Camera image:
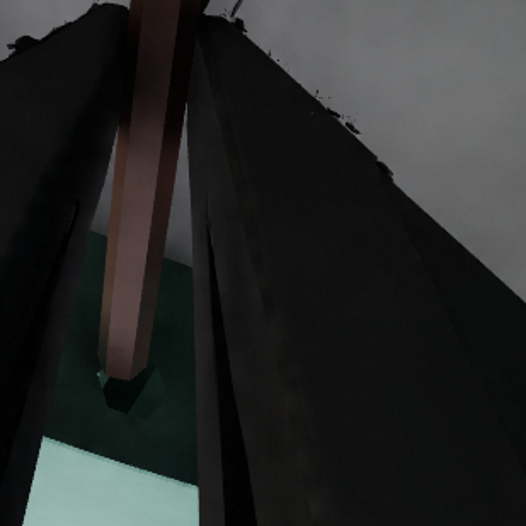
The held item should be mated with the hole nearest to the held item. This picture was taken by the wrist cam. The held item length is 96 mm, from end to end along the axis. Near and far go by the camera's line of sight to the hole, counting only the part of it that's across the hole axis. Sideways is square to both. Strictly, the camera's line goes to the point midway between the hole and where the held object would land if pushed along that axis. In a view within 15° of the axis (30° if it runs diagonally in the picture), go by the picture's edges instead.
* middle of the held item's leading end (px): (121, 362)
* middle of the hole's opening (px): (133, 386)
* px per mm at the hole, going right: 7.2
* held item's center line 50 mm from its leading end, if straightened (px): (256, 110)
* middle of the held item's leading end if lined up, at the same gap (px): (134, 383)
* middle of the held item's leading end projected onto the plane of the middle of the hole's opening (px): (120, 365)
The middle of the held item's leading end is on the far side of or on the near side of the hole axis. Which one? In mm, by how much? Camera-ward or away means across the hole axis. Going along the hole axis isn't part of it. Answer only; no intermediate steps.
far side, 2.1 mm
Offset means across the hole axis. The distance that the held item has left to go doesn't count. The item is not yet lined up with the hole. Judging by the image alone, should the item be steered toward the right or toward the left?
Toward the right
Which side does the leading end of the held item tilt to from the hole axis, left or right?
right
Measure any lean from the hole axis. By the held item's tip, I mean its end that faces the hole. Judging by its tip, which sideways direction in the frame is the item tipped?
Right
